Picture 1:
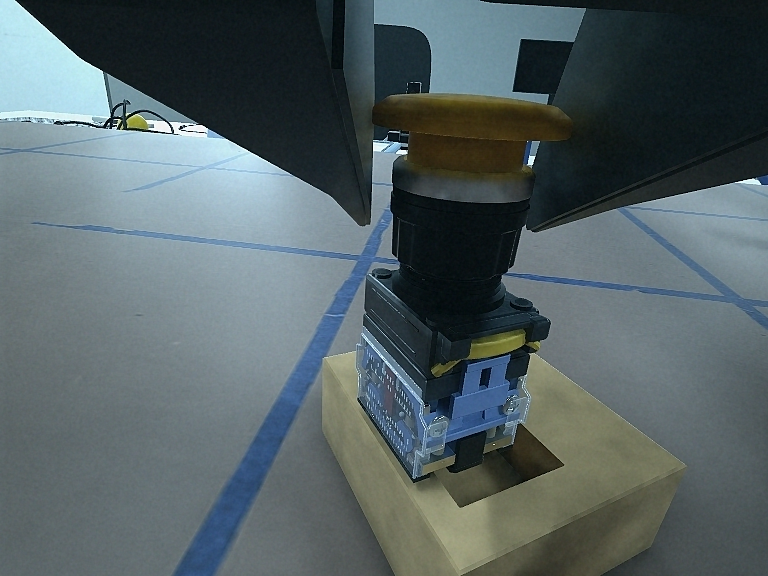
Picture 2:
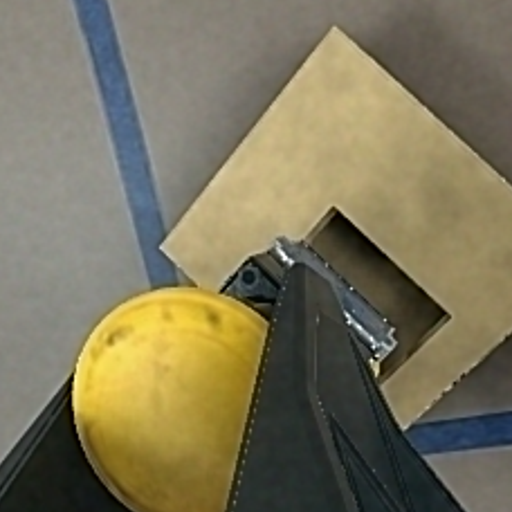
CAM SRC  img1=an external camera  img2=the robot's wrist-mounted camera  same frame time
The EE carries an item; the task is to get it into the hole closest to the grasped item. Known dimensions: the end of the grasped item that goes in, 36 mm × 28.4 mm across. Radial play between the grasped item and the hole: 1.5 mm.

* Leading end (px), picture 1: [430, 423]
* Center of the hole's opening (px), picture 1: [466, 430]
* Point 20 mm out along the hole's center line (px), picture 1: [477, 368]
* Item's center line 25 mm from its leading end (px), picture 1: [440, 340]
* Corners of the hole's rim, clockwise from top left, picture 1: [382, 400], [471, 377], [565, 465], [459, 508]
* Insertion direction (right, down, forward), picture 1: [-0.06, 0.91, 0.42]
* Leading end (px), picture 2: [310, 323]
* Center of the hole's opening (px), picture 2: [348, 306]
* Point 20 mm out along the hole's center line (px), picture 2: [330, 323]
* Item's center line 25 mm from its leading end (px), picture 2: [281, 344]
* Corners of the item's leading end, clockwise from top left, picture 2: [297, 234], [399, 331], [322, 408], [226, 315]
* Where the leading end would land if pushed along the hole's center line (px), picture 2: [312, 321]
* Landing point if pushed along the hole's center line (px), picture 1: [429, 430]
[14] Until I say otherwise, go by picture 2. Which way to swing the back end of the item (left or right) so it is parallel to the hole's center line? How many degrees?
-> 0.5 degrees right
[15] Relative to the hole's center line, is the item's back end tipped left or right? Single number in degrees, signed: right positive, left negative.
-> -0.5
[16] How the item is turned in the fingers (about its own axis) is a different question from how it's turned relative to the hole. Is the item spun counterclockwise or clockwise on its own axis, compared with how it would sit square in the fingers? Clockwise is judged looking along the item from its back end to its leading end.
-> Counterclockwise
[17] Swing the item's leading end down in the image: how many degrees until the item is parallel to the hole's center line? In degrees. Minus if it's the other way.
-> -1.3
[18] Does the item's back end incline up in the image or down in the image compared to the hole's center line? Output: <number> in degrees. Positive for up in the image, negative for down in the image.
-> 1.3
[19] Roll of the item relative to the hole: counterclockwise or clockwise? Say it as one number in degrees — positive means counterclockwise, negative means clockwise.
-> 0.2
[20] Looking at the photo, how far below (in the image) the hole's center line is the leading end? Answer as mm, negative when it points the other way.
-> 4
